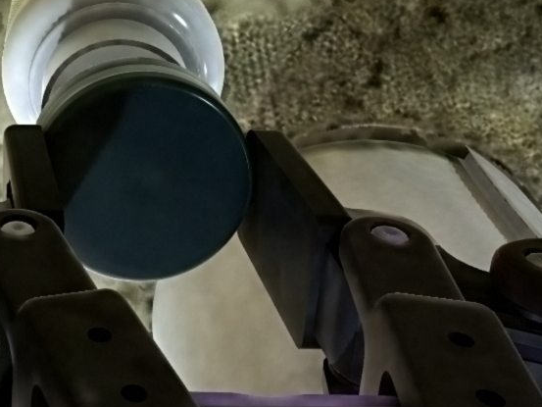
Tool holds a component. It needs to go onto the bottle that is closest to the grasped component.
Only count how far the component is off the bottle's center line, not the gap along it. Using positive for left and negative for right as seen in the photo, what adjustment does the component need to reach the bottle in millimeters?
+1.1 mm

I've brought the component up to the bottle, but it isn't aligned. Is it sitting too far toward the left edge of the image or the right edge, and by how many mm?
The right edge, 1.1 mm

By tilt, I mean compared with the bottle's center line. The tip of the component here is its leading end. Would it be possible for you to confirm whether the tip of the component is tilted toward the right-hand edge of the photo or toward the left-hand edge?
It is tilted toward the left-hand edge.

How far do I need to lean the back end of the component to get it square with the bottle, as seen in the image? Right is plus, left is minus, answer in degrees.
-4°

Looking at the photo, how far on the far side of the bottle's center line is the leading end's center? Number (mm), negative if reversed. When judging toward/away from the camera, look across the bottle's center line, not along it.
5.3

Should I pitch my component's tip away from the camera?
No.

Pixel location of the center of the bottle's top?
(119, 113)

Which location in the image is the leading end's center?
(132, 155)

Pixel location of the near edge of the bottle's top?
(105, 39)

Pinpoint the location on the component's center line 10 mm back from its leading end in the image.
(140, 177)

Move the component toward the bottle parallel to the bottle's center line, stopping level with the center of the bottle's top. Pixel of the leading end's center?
(129, 136)

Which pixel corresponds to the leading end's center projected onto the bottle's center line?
(122, 131)

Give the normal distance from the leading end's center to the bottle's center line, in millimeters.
5.4 mm

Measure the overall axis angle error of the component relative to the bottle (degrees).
4°
